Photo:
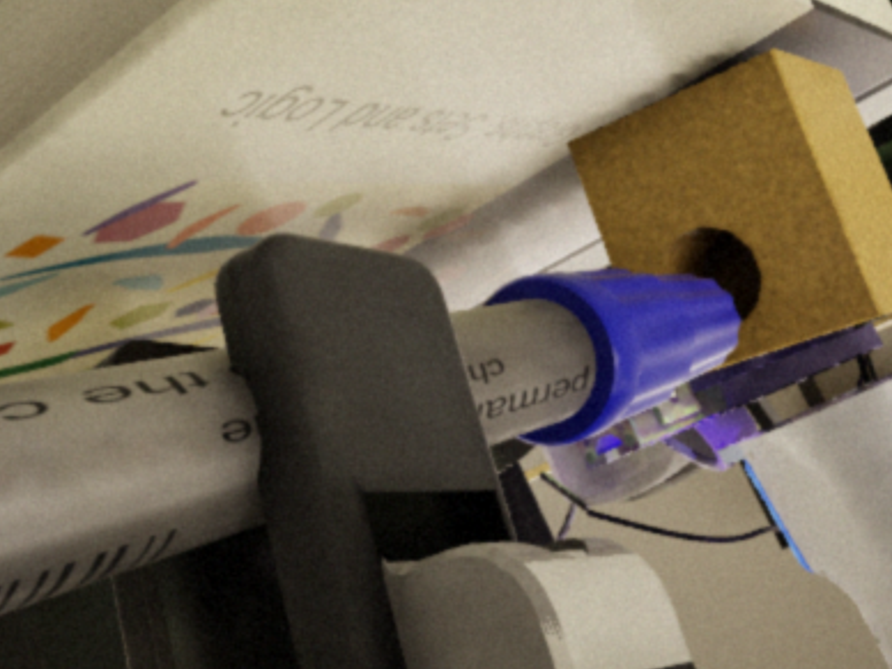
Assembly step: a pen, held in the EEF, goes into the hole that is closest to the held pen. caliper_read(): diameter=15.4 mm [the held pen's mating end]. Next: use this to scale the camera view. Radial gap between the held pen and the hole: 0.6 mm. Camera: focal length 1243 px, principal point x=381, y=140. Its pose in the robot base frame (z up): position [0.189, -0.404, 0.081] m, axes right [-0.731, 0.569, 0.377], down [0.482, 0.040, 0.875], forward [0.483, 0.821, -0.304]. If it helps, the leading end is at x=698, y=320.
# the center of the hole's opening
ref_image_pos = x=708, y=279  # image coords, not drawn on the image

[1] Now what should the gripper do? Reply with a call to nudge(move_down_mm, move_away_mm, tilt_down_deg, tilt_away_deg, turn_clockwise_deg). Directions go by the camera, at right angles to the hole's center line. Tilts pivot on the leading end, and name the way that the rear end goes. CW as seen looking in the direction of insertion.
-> nudge(-5.8, 2.9, -1, 0, 0)
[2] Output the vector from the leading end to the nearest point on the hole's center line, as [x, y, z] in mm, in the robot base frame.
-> [1.3, 0.0, -6.3]
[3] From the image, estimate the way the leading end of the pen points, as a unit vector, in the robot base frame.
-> [-0.01, 1.00, -0.01]
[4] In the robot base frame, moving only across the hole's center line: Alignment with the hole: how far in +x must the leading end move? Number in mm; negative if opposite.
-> 1.3
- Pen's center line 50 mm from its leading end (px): x=539, y=360
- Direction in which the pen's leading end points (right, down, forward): [0.57, 0.03, 0.82]
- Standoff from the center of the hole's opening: 15.5 mm
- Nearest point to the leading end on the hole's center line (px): x=671, y=285
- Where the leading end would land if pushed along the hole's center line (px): x=734, y=313
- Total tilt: 1°
